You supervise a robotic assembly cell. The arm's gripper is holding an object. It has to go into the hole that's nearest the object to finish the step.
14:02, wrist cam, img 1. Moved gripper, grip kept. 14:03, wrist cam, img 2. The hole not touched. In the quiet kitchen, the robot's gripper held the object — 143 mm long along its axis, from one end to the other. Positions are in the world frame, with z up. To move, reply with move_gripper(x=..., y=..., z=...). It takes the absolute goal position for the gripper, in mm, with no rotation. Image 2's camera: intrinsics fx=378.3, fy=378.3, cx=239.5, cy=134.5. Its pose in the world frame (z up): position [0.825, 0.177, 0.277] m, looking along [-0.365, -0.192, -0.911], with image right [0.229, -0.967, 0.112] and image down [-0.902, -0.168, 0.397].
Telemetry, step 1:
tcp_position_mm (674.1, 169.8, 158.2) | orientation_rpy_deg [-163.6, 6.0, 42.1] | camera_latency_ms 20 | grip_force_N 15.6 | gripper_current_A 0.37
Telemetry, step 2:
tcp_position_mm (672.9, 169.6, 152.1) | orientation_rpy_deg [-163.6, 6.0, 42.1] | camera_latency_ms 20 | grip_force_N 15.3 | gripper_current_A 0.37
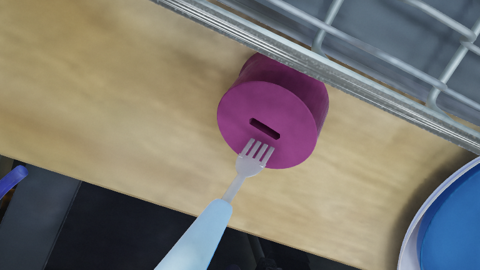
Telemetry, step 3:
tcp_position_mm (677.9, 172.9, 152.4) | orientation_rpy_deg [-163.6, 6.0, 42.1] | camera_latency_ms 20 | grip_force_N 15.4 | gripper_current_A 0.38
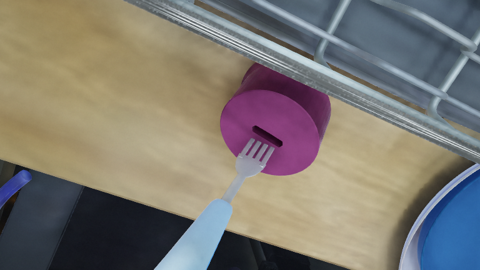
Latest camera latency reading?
20 ms
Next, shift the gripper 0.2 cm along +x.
move_gripper(x=679.9, y=172.9, z=152.4)
